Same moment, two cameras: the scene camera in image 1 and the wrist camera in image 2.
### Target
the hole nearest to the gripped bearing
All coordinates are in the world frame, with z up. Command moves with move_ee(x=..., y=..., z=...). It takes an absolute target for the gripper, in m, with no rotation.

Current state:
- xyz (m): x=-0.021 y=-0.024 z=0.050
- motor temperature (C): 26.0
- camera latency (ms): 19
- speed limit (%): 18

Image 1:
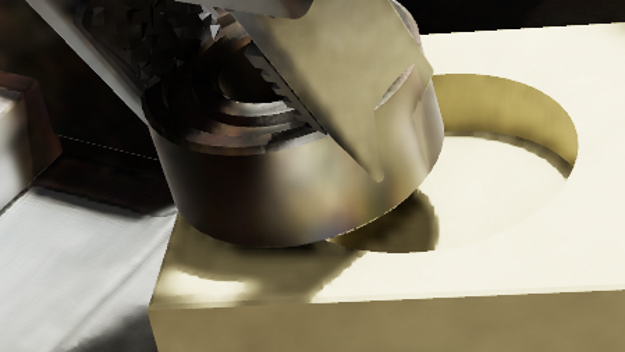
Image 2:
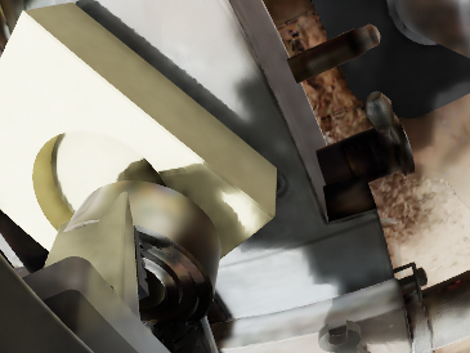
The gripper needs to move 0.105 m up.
move_ee(x=-0.021, y=-0.024, z=0.155)
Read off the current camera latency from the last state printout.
19 ms
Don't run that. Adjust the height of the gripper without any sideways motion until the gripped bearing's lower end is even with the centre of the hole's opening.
move_ee(x=-0.021, y=-0.024, z=0.047)
